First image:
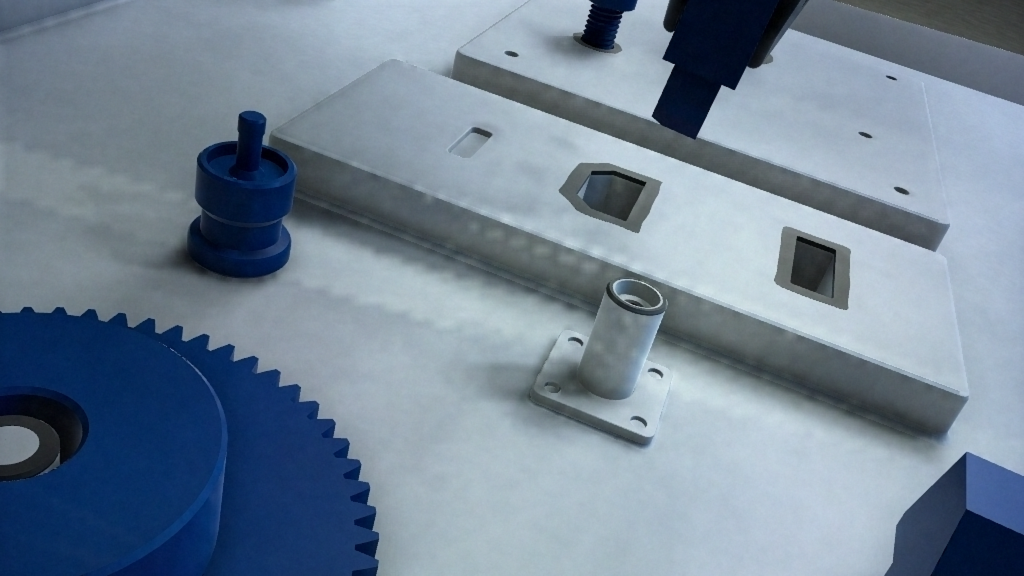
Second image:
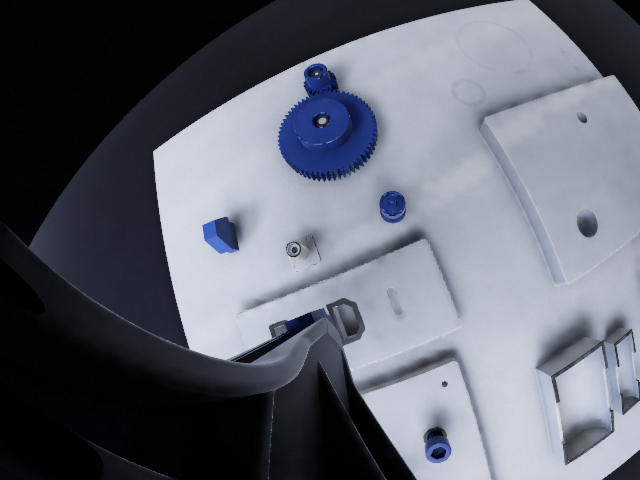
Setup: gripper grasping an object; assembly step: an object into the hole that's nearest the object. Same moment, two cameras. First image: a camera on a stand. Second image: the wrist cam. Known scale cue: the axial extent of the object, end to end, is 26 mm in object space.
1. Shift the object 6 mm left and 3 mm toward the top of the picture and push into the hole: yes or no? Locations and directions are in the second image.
No. That move goes the wrong way. Tilt the object's back end 4° right and 3° toward the top of the picture, pivoting on its leading end. Move the object 6 mm right and 3 mm toward the top of the picture. Then push it straight in.
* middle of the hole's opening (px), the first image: (611, 192)
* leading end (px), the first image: (678, 114)
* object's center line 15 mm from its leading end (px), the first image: (717, 31)
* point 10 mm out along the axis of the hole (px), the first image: (628, 141)
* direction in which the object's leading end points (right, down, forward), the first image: [-0.32, 0.79, 0.52]
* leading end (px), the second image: (328, 330)
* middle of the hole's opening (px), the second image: (346, 320)
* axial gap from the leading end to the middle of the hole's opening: 17 mm
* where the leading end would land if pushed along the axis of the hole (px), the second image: (335, 326)
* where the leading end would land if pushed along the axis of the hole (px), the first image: (646, 202)
